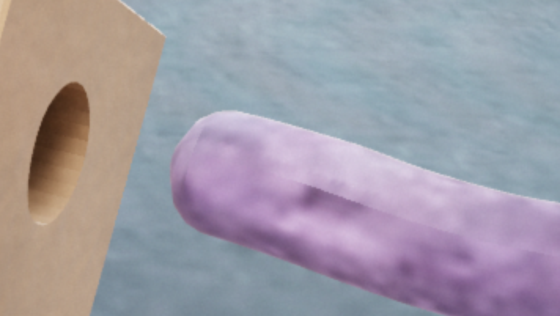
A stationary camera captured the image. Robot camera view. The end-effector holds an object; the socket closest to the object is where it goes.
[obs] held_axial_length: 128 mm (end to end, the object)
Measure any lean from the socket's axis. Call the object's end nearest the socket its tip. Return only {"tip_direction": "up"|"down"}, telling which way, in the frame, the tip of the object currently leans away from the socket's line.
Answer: {"tip_direction": "up"}

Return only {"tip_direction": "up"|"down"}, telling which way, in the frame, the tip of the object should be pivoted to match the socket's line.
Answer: {"tip_direction": "down"}

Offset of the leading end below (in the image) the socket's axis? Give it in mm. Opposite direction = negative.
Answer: -2.8

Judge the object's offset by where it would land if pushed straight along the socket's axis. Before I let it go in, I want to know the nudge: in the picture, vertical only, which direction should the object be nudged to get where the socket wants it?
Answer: Down
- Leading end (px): [178, 157]
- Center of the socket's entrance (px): [59, 154]
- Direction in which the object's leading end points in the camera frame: [-0.91, -0.28, 0.29]
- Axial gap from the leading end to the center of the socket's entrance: 14.1 mm
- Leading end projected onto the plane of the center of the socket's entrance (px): [66, 131]
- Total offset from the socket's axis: 2.9 mm
